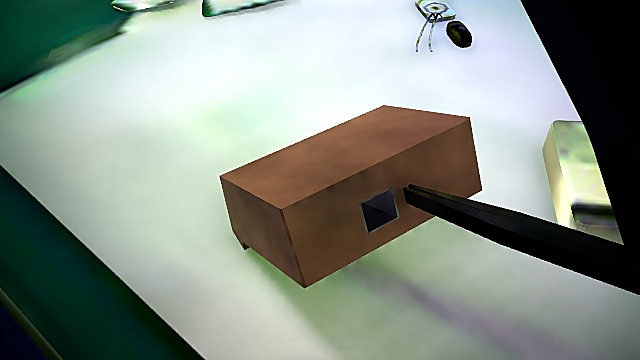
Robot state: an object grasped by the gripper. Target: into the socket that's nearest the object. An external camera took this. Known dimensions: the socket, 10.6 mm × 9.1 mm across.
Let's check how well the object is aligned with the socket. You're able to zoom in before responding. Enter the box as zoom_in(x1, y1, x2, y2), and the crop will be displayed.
zoom_in(330, 90, 500, 260)
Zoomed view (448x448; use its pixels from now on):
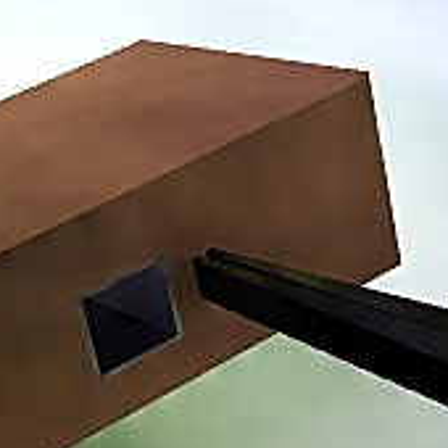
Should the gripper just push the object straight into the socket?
No. Move the object 7.4 mm toward the bottom of the picture and 6.1 mm toward the viewer. Then slide it straight in.
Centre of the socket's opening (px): (130, 318)
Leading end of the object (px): (205, 272)
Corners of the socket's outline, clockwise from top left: (81, 300), (160, 260), (178, 334), (100, 376)
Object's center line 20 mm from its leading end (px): (336, 317)
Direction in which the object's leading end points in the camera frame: [-0.50, -0.20, 0.84]
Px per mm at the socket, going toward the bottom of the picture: 9.3
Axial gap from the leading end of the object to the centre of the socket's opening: 1.6 mm
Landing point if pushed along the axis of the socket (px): (196, 269)
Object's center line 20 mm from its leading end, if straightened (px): (334, 317)
